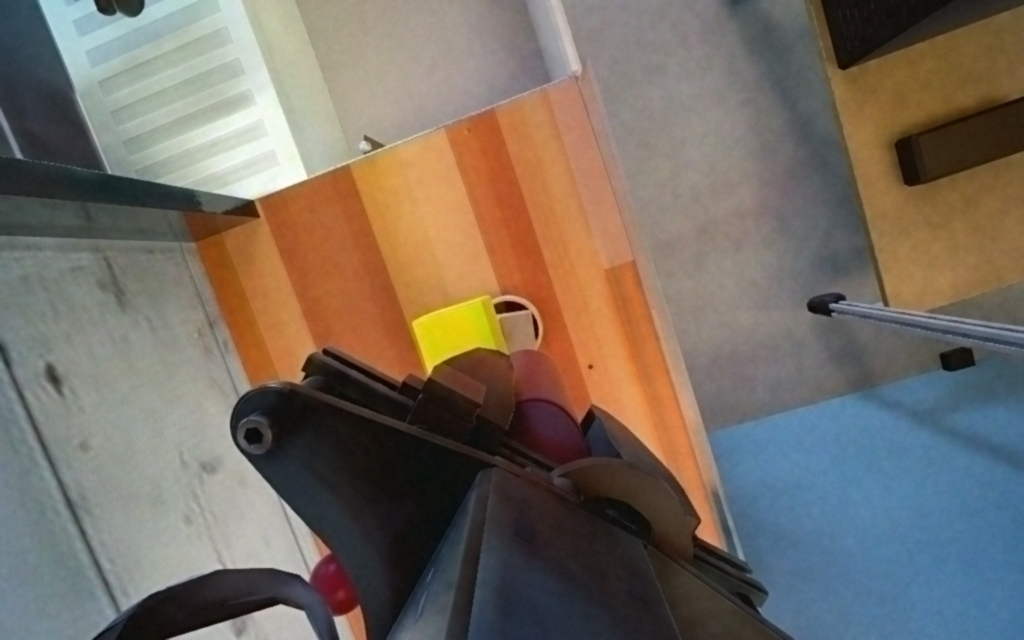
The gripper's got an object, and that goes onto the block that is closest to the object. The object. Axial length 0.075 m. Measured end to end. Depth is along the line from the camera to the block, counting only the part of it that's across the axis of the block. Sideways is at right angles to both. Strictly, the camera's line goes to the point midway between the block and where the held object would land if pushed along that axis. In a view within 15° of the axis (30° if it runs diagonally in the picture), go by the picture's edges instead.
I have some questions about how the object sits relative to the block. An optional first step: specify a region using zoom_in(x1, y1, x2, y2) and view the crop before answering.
zoom_in(300, 270, 660, 630)
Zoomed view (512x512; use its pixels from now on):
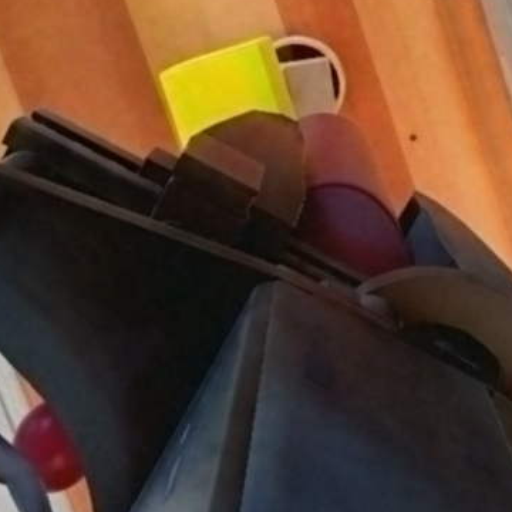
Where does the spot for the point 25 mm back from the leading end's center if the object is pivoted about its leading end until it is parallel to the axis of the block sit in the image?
(318, 190)
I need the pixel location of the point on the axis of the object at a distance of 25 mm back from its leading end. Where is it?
(324, 191)
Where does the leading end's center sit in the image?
(323, 162)
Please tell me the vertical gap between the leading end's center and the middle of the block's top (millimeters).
2.9
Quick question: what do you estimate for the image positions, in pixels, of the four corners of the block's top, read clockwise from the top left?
(156, 73), (257, 42), (324, 250), (225, 277)
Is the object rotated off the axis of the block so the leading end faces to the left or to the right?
left
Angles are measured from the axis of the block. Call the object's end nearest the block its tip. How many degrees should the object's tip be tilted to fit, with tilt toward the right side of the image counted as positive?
3°
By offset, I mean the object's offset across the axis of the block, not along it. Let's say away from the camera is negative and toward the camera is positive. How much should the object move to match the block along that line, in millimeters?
-9.6 mm
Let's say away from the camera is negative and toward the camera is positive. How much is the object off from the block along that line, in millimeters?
+9.6 mm
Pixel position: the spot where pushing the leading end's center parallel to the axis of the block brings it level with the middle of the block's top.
(323, 159)
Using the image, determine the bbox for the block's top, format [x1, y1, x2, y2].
[156, 42, 324, 277]
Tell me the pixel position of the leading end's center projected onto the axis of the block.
(239, 165)
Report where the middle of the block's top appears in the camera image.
(241, 162)
